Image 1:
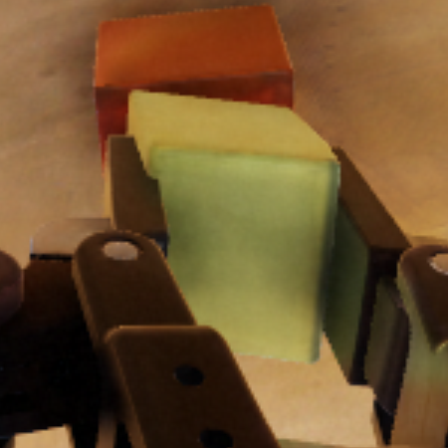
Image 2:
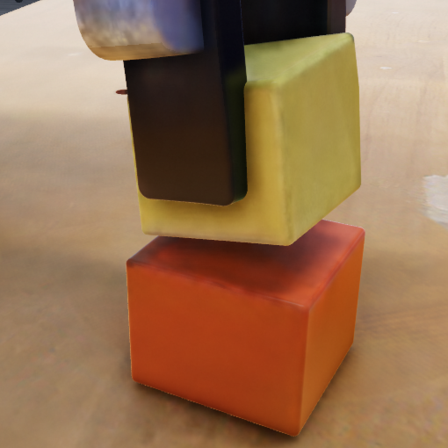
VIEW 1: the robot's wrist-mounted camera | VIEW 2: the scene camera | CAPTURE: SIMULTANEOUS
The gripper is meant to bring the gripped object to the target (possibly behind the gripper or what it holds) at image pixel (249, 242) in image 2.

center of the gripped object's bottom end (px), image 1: (204, 182)
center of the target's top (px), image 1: (198, 162)
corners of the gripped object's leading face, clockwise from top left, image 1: (129, 89), (293, 99), (276, 273), (119, 260)
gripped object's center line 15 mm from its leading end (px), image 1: (209, 216)
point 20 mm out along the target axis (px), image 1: (207, 228)
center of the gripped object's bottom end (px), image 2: (253, 212)
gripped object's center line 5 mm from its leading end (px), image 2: (248, 188)
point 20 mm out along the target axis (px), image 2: (254, 146)
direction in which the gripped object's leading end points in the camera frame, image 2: [0.21, 0.91, 0.35]
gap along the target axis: 6 mm
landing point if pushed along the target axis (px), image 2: (251, 241)
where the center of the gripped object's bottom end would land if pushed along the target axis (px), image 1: (201, 162)
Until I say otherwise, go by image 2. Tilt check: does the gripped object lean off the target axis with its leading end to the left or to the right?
right
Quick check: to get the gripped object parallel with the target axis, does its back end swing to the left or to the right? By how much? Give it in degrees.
12° right
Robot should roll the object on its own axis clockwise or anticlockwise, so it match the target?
anticlockwise
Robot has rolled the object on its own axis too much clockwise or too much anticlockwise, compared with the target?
clockwise
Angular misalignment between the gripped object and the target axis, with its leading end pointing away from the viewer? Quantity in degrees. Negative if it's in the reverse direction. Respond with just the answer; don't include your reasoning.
-4
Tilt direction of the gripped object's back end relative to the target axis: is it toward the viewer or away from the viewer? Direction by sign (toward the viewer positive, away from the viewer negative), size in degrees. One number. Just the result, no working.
-4
